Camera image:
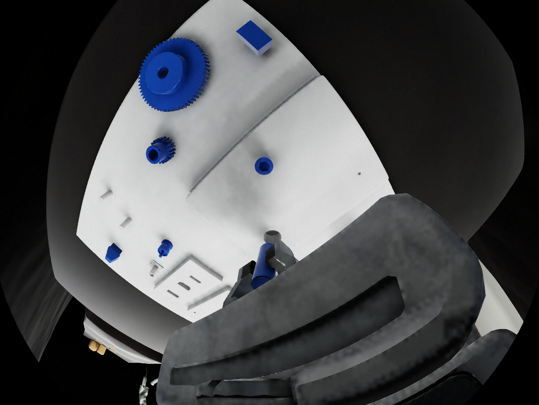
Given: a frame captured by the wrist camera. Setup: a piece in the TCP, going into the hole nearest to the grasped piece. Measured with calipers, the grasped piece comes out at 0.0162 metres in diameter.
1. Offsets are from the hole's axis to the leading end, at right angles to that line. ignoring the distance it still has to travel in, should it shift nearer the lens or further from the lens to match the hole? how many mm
nearer the lens, 6.4 mm

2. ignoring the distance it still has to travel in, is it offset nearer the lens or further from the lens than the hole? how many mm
further from the lens, 6.4 mm

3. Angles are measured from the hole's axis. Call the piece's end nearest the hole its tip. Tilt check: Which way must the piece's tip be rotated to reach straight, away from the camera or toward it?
The tip must be rotated 13° toward the camera.

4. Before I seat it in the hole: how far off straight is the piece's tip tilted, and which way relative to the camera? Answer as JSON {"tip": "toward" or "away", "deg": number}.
{"tip": "away", "deg": 13}

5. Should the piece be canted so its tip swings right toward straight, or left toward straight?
Left

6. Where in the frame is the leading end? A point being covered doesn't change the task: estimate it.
[268, 250]

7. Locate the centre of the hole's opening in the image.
[272, 237]

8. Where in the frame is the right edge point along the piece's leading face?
[277, 250]

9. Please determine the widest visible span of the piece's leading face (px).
18

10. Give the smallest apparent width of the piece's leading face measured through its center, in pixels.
15

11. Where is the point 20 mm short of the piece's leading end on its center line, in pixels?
[266, 262]

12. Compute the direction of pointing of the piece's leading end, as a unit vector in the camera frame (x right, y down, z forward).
[0.08, -0.27, 0.96]

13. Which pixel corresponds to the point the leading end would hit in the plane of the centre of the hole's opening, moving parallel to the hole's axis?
[268, 242]
